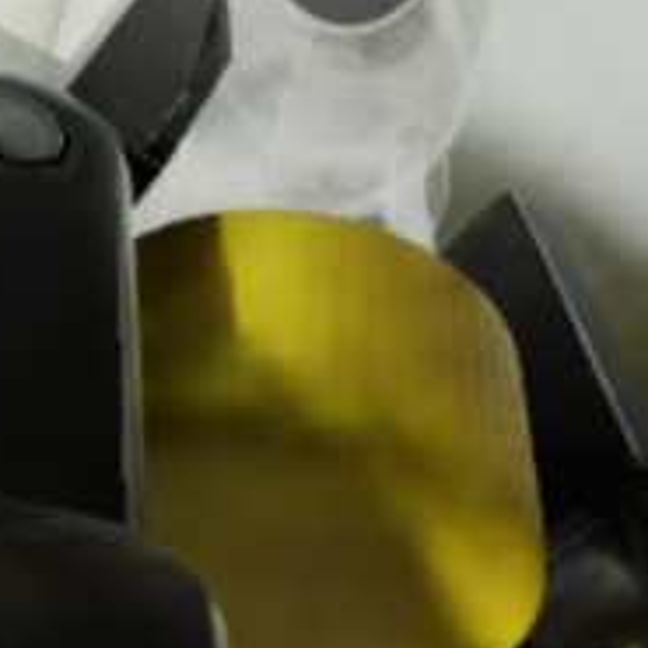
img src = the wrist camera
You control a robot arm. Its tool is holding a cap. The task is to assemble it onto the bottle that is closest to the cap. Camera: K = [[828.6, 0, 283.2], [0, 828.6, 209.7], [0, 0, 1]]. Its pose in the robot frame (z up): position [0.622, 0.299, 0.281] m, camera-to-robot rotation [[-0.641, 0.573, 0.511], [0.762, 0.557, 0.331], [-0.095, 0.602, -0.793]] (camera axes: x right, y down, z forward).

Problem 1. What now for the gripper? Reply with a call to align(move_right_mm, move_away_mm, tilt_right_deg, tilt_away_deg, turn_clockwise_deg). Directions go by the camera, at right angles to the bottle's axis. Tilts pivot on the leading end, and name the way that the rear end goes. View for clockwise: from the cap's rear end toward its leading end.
align(-1.6, 4.2, 0, 0, 0)
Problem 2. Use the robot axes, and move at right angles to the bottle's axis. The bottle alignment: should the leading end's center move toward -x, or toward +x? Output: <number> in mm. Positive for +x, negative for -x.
4
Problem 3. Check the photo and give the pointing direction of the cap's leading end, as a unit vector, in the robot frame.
[0.00, 0.00, -1.00]
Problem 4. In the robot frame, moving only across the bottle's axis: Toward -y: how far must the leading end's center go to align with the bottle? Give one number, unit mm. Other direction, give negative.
-1
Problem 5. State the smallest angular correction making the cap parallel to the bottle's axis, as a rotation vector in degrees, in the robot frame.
[0, 0, 0]
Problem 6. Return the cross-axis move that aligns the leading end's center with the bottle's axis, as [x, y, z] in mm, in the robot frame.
[4.4, 1.1, 0.0]
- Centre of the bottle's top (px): x=277, y=296
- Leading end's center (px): x=285, y=385
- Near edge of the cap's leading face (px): x=311, y=206
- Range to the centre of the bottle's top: 7.8 cm
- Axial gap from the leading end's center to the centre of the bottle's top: 14 mm
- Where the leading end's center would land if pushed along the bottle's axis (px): x=299, y=265
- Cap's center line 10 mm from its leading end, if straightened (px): x=271, y=500
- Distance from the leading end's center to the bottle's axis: 4 mm
